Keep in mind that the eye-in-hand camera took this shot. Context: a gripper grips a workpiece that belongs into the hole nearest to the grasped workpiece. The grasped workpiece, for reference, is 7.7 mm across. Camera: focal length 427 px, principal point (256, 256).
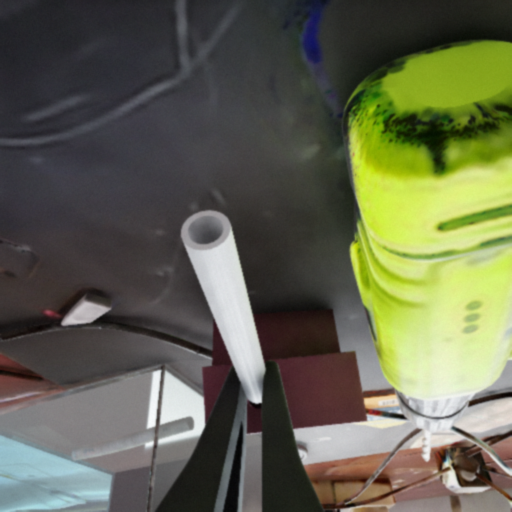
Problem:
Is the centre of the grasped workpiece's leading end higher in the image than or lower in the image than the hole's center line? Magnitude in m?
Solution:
Higher, 0.0005 m
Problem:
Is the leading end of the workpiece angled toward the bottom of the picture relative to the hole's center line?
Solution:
Yes
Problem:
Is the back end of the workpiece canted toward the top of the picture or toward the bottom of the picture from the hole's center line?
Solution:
Up
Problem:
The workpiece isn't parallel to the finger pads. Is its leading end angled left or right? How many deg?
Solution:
Right, 1°
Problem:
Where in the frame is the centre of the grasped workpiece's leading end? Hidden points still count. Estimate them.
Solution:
(257, 390)
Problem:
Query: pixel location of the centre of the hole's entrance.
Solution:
(258, 395)
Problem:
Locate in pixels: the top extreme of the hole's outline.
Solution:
(258, 382)
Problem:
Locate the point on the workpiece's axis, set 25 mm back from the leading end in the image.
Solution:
(247, 360)
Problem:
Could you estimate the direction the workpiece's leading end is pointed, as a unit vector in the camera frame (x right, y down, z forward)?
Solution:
[0.10, 0.57, 0.82]
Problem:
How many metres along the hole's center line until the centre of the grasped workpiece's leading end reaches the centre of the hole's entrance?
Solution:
Hard to tell when looking along the axis: about 0.0120 to 0.0290 m. A side view would help.
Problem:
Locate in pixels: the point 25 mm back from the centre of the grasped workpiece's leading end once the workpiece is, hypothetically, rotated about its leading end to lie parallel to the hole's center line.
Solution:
(255, 385)
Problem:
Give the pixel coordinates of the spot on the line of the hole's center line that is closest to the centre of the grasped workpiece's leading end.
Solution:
(257, 392)
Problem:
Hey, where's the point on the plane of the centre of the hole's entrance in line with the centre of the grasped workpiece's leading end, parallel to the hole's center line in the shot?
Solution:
(259, 393)
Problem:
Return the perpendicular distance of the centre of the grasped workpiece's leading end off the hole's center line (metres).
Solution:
0.0005 m
